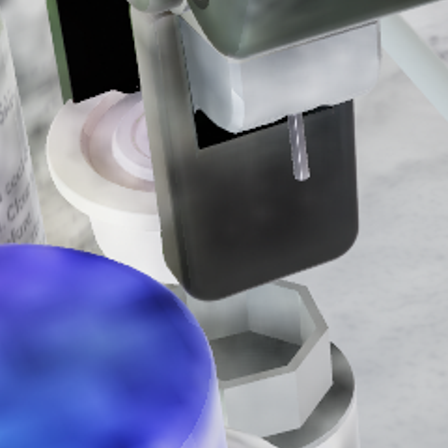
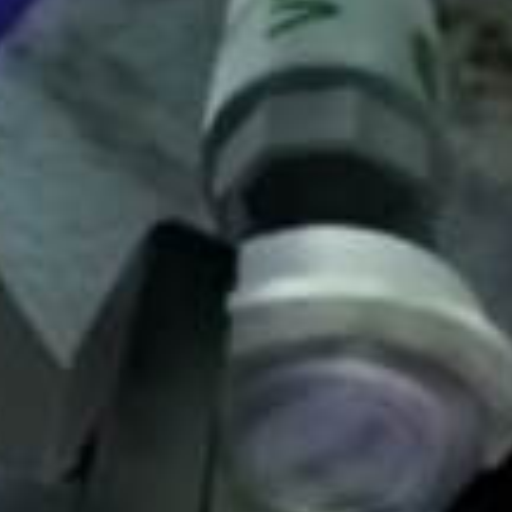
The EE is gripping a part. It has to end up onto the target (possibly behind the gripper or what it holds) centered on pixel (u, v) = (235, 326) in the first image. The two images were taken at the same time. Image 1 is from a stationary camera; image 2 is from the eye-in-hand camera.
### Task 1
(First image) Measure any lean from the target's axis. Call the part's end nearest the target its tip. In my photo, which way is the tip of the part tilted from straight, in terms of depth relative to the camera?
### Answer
Away from the camera
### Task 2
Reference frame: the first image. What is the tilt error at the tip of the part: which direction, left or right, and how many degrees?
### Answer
Right, 4°
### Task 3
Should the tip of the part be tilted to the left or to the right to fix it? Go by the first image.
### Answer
The tip should be tilted to the left.
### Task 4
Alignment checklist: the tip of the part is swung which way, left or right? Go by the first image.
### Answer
right
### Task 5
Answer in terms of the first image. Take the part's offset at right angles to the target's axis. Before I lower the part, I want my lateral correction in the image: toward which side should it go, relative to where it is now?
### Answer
The right.
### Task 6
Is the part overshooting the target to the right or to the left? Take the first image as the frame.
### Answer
left
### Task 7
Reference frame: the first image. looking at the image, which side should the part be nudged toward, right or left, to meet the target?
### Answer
right
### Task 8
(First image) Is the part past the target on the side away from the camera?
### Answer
No
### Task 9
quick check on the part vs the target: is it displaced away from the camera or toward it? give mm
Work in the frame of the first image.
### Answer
toward the camera, 0.9 mm
